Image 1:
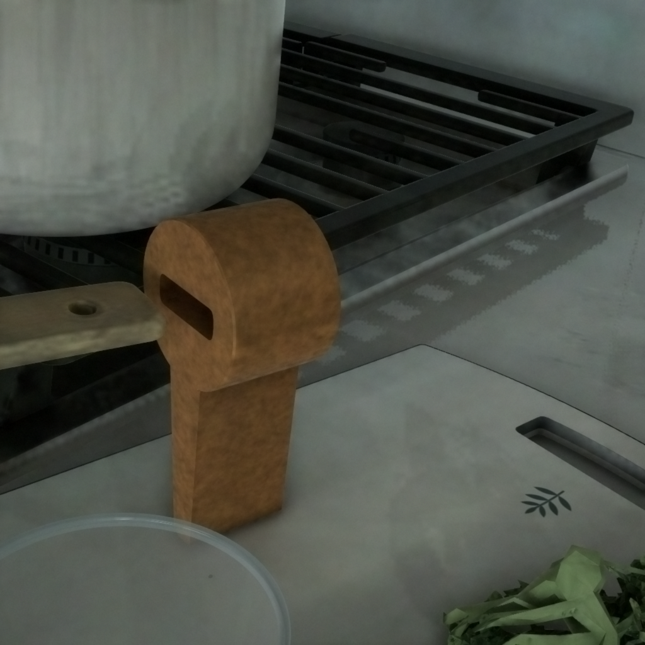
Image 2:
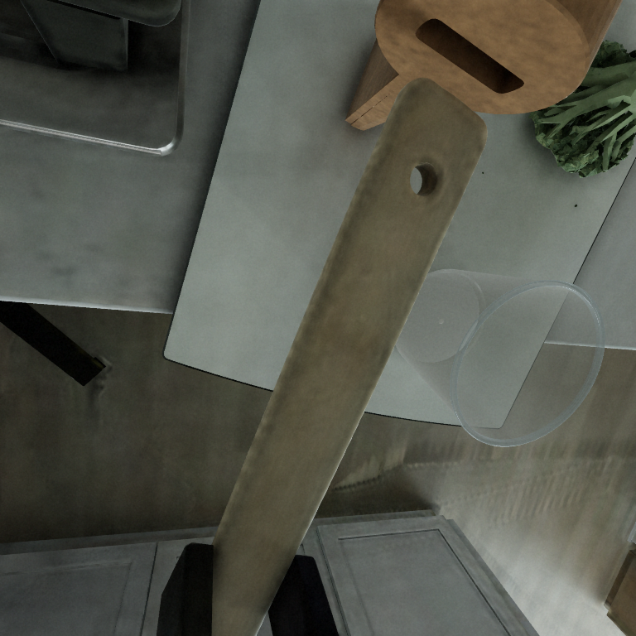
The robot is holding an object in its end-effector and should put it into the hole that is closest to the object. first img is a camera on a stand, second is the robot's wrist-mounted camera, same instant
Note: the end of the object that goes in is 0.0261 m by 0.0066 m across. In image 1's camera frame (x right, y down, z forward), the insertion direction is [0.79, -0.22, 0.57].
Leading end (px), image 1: (151, 307)
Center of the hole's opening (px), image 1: (185, 306)
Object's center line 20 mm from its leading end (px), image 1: (83, 319)
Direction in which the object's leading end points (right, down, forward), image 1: [0.81, -0.16, 0.56]
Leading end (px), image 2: (452, 99)
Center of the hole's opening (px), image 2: (470, 59)
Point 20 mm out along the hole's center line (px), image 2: (434, 143)
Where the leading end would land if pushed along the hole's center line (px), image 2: (471, 55)
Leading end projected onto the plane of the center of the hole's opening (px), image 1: (184, 300)
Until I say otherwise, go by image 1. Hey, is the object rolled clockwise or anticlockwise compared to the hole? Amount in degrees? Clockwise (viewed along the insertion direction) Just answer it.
3.1 degrees clockwise
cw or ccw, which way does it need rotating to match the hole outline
ccw
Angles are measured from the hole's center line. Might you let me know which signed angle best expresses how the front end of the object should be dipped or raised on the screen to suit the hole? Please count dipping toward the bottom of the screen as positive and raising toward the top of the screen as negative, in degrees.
-3.8°
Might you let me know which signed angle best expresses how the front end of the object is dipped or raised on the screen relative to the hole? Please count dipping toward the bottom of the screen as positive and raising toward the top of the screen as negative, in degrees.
+3.8°
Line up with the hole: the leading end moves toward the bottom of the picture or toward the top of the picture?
Down
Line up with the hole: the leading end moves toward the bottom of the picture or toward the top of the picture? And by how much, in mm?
1.8 mm down
